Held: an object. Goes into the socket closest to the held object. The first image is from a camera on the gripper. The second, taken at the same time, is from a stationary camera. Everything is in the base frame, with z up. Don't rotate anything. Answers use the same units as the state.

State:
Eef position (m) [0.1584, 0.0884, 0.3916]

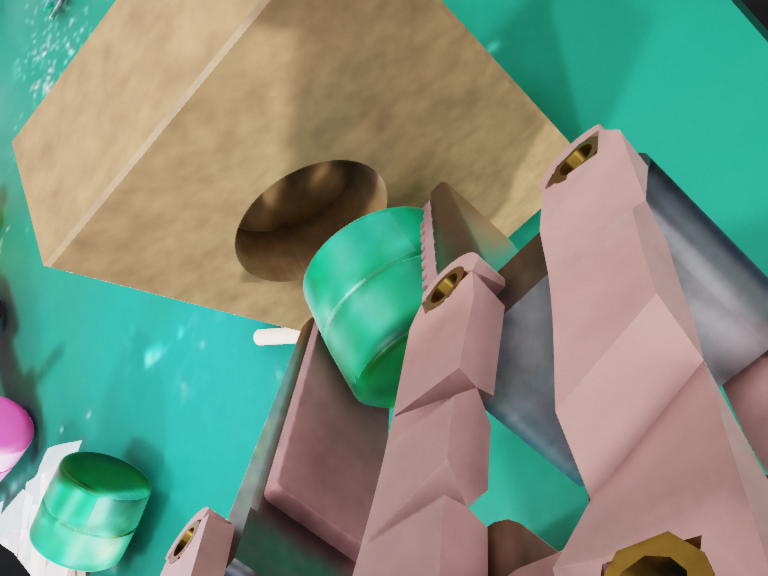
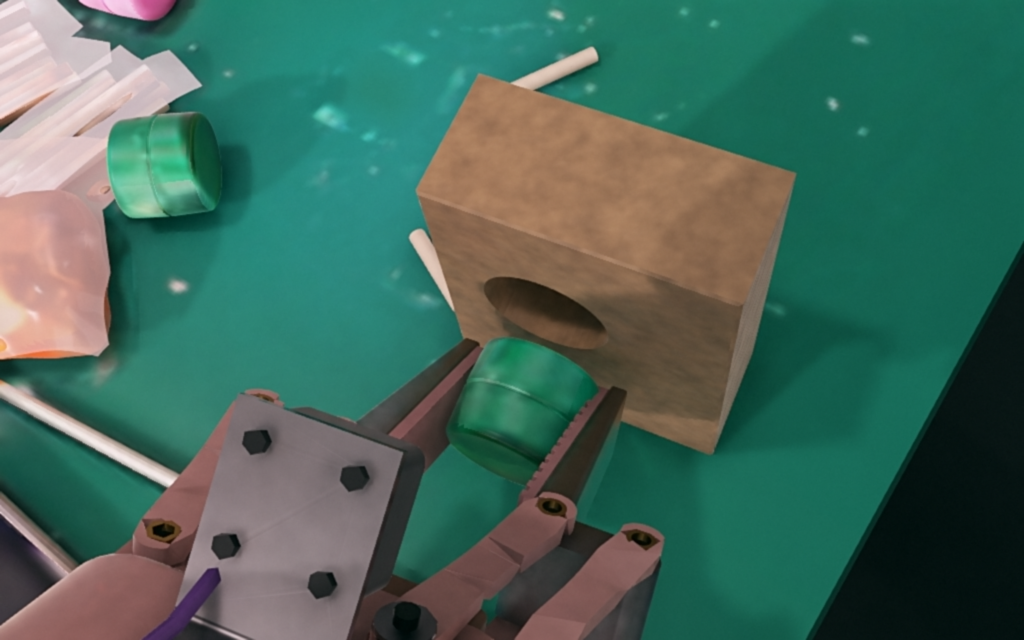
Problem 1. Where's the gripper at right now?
[0.1584, 0.0884, 0.3916]
